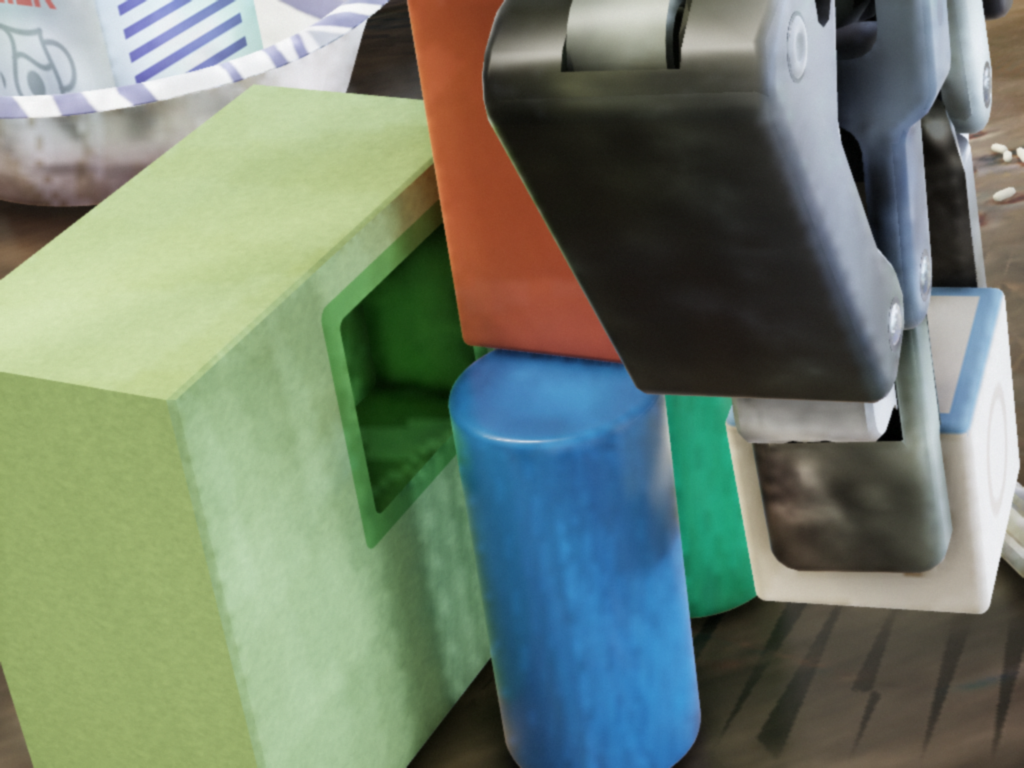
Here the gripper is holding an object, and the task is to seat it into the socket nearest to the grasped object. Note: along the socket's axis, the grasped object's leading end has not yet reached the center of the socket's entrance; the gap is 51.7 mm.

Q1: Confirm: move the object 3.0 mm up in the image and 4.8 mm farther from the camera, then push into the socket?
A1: Not yet. That move goes the wrong way. Swing the object's back end 7° down in the image and 6° closer to the camera, pivoting on its leading end. Twist it 6° clockwise, as seen from its back end. Move the object 3.0 mm up in the image and 4.8 mm closer to the camera. Then slide it straight in.
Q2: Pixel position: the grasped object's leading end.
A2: (765, 441)
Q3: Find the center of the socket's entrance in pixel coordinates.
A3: (414, 364)
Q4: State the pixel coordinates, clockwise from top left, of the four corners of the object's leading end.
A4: (774, 281), (802, 458), (754, 604), (721, 421)
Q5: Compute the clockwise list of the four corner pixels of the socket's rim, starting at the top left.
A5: (338, 322), (451, 213), (482, 400), (377, 517)
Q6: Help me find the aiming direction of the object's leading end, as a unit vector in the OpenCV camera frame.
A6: [-0.93, -0.03, 0.36]
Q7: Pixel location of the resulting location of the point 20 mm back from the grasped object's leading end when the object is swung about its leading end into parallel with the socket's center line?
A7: (909, 464)
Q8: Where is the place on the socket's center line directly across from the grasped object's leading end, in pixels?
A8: (755, 416)
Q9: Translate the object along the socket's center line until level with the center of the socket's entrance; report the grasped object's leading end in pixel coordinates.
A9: (427, 387)
